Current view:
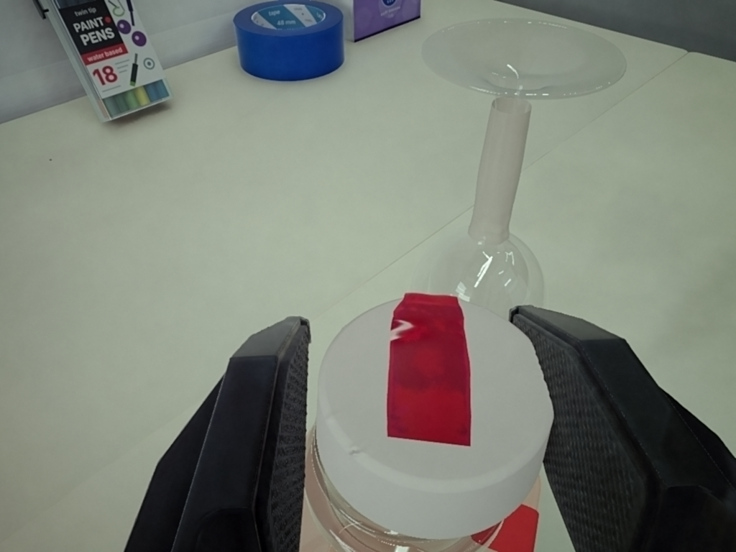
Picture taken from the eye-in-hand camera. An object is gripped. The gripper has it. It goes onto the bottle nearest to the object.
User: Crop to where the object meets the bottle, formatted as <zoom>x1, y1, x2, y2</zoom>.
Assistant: <zoom>220, 102, 670, 552</zoom>
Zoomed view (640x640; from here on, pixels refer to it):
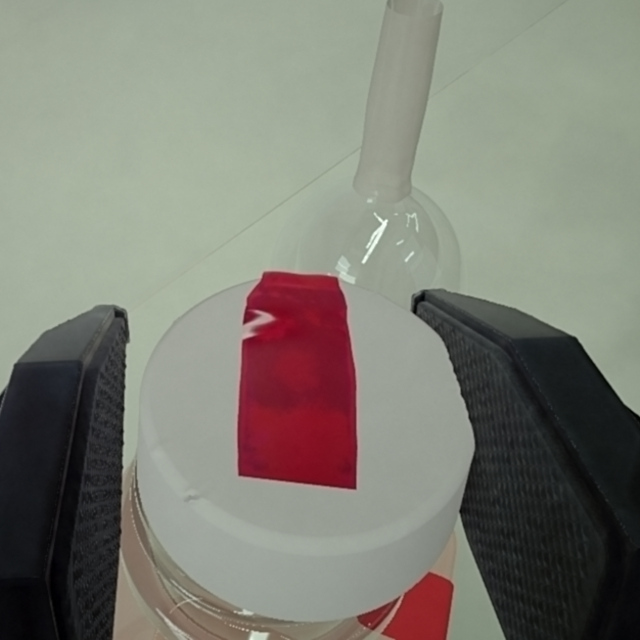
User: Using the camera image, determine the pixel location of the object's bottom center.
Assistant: (297, 458)
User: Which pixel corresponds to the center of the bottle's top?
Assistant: (270, 461)
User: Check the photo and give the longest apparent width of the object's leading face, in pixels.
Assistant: 326
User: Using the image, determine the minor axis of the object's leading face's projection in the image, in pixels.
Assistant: 283
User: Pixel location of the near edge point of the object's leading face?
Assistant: (282, 621)
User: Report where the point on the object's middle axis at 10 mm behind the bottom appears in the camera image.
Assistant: (303, 412)
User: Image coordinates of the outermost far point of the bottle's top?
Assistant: (283, 355)
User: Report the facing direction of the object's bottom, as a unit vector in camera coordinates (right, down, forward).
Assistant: [0.01, 0.72, 0.69]
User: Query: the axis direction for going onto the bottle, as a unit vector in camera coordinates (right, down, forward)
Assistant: [0.00, 0.73, 0.68]
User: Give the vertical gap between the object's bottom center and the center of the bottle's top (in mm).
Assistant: 2
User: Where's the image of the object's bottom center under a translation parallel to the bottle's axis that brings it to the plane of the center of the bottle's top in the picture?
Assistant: (296, 466)
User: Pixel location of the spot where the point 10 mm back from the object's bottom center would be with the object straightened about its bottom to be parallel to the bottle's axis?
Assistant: (303, 411)
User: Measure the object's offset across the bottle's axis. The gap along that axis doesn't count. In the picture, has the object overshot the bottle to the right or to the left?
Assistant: It has overshot to the right.
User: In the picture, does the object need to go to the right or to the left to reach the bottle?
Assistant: It needs to go to the left.
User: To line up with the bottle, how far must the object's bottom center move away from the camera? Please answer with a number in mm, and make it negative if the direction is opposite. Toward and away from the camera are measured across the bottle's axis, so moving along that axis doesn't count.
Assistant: 0
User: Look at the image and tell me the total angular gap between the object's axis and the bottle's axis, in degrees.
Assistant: 1
